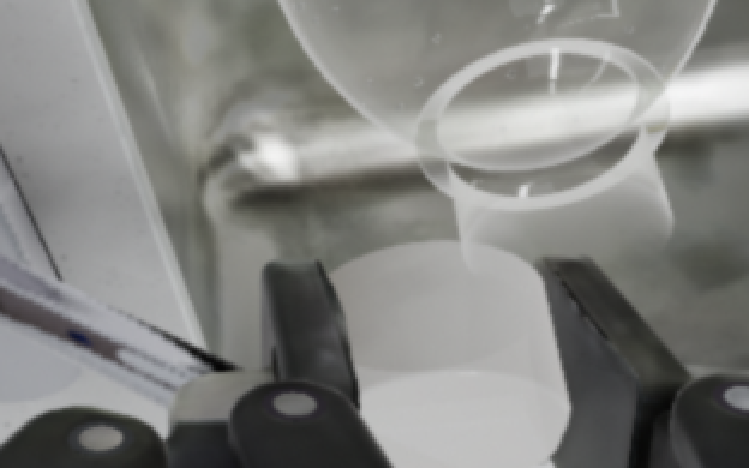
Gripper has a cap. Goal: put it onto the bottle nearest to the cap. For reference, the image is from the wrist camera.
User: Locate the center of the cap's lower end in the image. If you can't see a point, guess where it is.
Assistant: [423, 310]
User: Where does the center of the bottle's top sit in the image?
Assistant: [541, 137]
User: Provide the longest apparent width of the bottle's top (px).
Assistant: 259
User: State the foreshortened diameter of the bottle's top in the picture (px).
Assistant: 157
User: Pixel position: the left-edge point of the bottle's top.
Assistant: [417, 161]
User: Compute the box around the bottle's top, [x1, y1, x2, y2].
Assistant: [416, 50, 671, 212]
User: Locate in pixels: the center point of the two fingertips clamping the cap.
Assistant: [419, 326]
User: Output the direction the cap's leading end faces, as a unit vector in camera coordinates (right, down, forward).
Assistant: [0.03, -0.79, 0.61]
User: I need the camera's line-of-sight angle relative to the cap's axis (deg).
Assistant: 57.5
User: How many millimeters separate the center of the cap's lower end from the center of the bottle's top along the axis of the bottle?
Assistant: 27.1 mm
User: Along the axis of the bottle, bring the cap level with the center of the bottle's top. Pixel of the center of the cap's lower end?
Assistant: [397, 146]
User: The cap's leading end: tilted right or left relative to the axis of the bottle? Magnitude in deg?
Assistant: 0.2° right
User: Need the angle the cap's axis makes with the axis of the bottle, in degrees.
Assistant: 1.0
